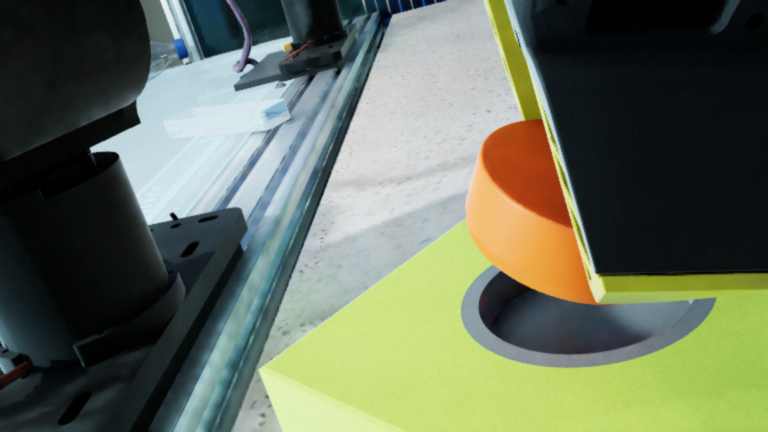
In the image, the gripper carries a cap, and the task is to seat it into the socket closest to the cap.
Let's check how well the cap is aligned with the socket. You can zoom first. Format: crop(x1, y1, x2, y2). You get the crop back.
crop(398, 62, 768, 432)
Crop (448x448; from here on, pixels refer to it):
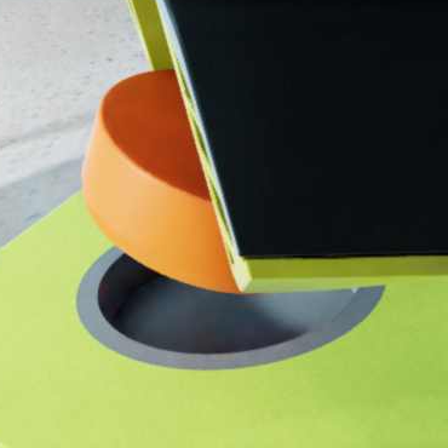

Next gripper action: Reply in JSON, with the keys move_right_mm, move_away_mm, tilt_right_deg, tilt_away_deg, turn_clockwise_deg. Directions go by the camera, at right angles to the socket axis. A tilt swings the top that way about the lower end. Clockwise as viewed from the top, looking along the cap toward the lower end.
{"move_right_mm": 1.0, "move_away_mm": -1.1, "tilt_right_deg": -23, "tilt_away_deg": 10, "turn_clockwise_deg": 0}

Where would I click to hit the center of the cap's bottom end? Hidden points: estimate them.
[205, 208]

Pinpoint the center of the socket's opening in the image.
[222, 276]

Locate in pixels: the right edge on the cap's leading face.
[329, 228]

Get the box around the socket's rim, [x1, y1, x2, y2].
[98, 216, 359, 353]

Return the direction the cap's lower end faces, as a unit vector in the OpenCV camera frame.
[-0.12, 0.81, 0.58]

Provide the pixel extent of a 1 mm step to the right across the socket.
5.0

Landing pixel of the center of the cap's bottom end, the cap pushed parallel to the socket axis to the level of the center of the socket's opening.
[217, 274]
